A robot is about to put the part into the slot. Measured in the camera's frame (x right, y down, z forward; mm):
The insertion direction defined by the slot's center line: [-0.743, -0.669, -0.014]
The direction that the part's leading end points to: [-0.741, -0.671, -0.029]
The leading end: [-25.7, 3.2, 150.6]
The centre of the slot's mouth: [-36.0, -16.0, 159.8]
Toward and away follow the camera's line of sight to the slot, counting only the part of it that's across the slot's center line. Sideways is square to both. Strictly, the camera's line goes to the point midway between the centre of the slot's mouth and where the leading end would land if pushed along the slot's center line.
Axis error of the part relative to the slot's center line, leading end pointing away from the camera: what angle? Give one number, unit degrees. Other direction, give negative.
-1

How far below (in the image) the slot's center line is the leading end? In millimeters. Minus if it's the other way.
8.3

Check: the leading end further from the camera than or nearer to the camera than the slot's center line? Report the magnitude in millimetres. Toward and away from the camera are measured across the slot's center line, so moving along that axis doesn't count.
8.7 mm nearer
